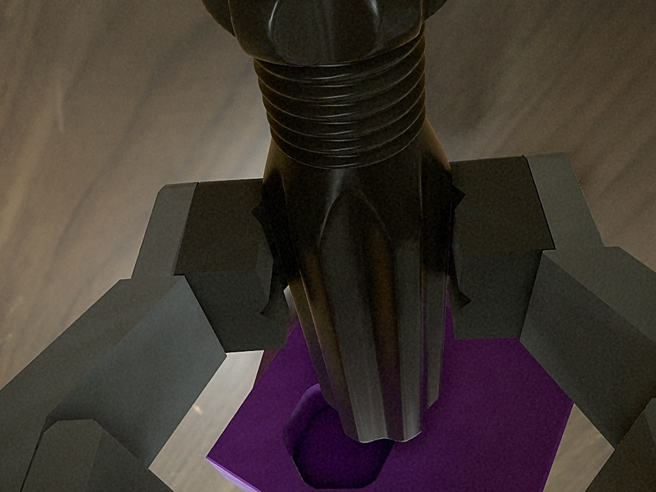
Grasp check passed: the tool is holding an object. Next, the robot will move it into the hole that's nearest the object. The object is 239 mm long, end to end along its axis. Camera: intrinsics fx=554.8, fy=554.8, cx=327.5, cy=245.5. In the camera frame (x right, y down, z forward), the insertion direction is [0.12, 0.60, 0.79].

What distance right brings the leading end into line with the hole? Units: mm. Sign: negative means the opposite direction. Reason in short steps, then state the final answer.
Leading end at x=382, y=397, hole at x=339, y=432
Gap along the axis ≈ 6.6 mm
Pushed straight in, it lands at x=383, y=409
Its miss has a component of 48.2 px right
Scale that way ≈ 4.82 px/mm
Offset = 48.2 / 4.82 = 10.0 mm
Answer: -10.0

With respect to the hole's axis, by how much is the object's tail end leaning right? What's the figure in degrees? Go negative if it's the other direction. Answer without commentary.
0

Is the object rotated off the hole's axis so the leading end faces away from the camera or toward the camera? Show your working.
Leading end at x=382, y=397
50 mm back along its center line: x=361, y=230
If it were straight, that would be at x=367, y=247
The difference has a component of 18.5 px away from the camera
At about 6.08 px/mm, that's 18.5 / 6.08 = 3.0 mm
Its tail end leans asin(3.0 / 50) = 3° that way, so its leading end points toward the camera
Answer: Toward

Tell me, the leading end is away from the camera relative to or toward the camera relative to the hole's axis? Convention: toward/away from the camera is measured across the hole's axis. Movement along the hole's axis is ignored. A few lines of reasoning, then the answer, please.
Leading end at x=382, y=397, hole at x=339, y=432
Gap along the axis ≈ 6.6 mm
Pushed straight in, it lands at x=383, y=409
Its miss has a component of 14.1 px away from the camera
Scale that way ≈ 4.76 px/mm
Offset = 14.1 / 4.76 = 3.0 mm
Answer: Away

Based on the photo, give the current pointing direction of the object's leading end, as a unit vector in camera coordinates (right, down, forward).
[0.13, 0.65, 0.75]
